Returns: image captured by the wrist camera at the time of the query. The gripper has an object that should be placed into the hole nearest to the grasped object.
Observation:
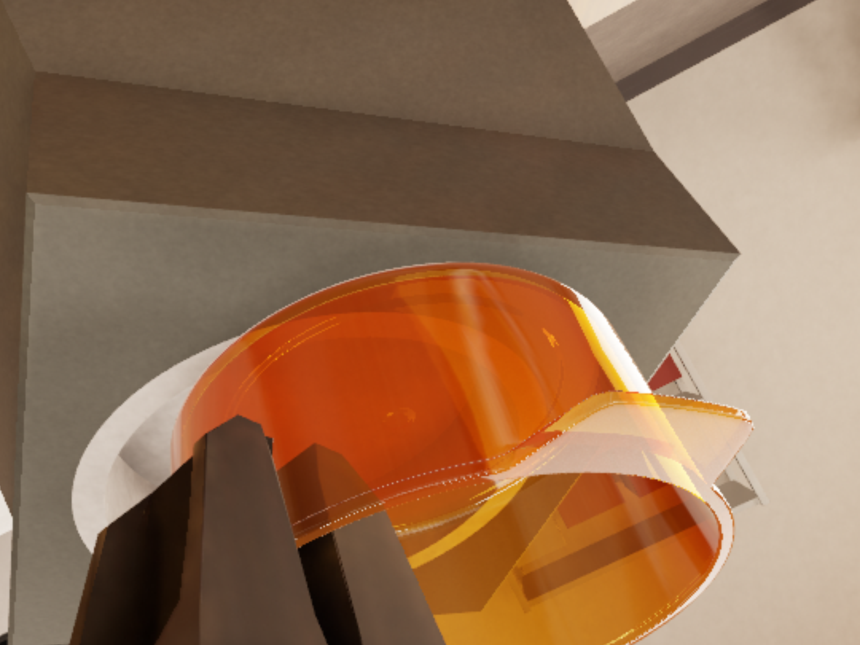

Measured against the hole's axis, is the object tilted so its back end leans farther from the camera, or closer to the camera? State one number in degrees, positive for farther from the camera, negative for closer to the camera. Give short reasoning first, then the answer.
If it were straight, the object would be seen about 54° from end-on
It's seen about 56° from end-on
Its back end leans 56 - 54 = 2° farther from the camera, so its leading end points closer to the camera
=> 2
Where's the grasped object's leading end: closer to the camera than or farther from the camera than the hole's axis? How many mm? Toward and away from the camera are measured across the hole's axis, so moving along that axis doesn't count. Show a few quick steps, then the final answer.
Leading end at (396, 416), hole at (320, 484)
Gap along the axis ≈ 3.7 mm
Pushed straight in, it lands at (391, 401)
Its miss has a component of 59.9 px closer to the camera
Scale that way ≈ 3.07 px/mm
Offset = 59.9 / 3.07 = 19.5 mm
=> Closer, 19.5 mm
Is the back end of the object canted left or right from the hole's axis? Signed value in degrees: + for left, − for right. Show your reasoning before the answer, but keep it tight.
Leading end at (396, 416)
30 mm back along its center line: (442, 571)
If it were straight, that would be at (447, 566)
The difference has a component of 5.6 px left
At about 6.42 px/mm, that's 5.6 / 6.42 = 0.9 mm
Its back end leans asin(0.9 / 30) = 2° that way, so its leading end points right
=> 2
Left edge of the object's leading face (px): (184, 472)
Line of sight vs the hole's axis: 57°
